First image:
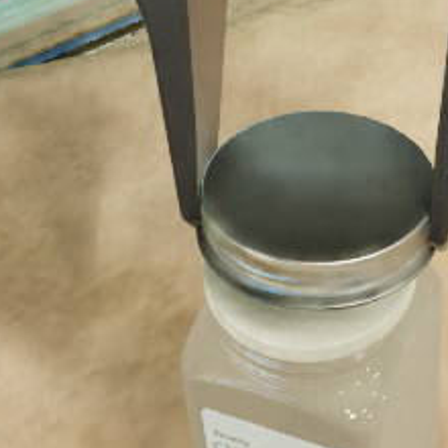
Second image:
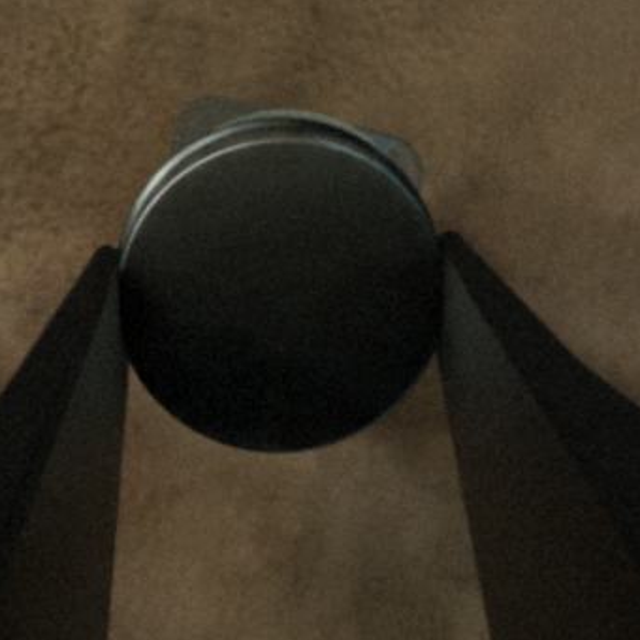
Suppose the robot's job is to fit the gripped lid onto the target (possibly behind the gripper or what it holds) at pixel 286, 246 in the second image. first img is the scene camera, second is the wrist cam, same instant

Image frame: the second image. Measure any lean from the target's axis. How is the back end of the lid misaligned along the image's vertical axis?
Tilted down
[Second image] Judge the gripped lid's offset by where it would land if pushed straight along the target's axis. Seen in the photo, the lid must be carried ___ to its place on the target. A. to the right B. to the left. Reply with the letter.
A
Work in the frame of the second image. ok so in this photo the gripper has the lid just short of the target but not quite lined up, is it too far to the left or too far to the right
too far to the left
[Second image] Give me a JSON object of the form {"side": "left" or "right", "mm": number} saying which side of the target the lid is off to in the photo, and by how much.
{"side": "left", "mm": 1.1}
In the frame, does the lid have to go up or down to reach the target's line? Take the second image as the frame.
It has to go up in the frame.
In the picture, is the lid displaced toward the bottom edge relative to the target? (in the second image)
Yes
